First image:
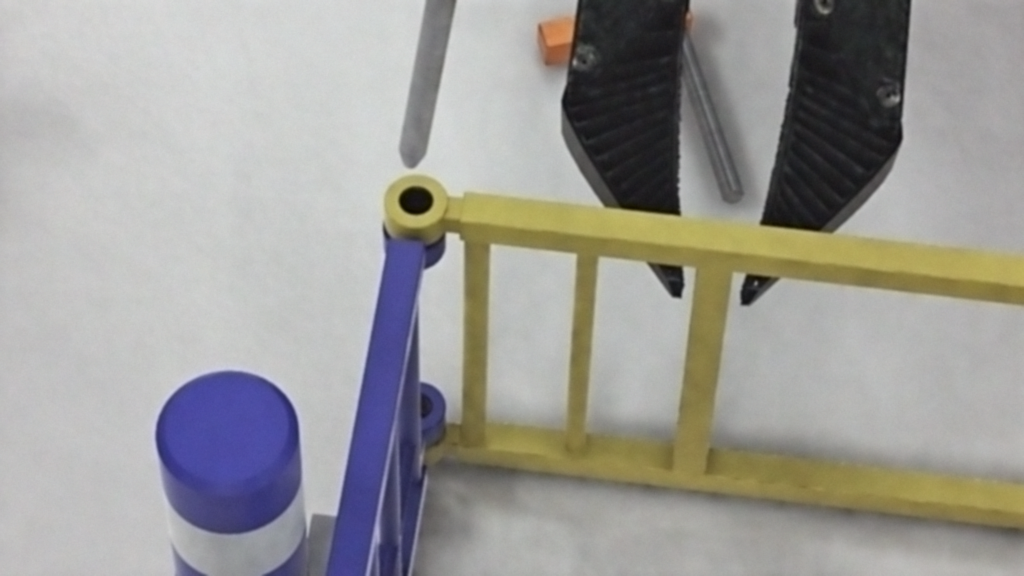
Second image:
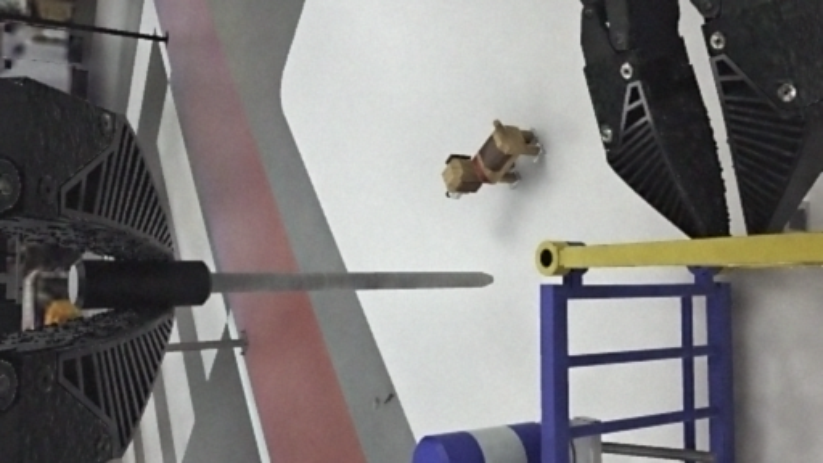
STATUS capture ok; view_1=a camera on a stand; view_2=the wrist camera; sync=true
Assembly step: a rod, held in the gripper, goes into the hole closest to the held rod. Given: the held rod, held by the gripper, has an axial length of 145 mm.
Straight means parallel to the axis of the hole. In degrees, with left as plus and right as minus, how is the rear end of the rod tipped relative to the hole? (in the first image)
-6°
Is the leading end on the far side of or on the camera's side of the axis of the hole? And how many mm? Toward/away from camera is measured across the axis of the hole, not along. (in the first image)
Camera's side, 8.1 mm
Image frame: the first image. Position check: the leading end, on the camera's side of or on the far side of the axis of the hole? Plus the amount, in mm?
Camera's side, 8.1 mm
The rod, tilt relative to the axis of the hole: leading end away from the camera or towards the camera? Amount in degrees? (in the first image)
Away, 1°
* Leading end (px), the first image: [410, 162]
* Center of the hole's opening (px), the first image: [416, 200]
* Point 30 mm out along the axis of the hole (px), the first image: [415, 122]
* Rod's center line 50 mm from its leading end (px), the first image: [436, 24]
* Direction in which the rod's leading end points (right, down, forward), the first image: [-0.13, 0.51, 0.85]
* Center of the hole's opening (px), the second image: [546, 258]
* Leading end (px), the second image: [490, 279]
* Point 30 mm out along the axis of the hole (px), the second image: [484, 257]
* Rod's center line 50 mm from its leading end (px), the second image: [380, 280]
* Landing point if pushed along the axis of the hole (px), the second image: [546, 279]
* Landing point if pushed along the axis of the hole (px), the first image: [411, 232]
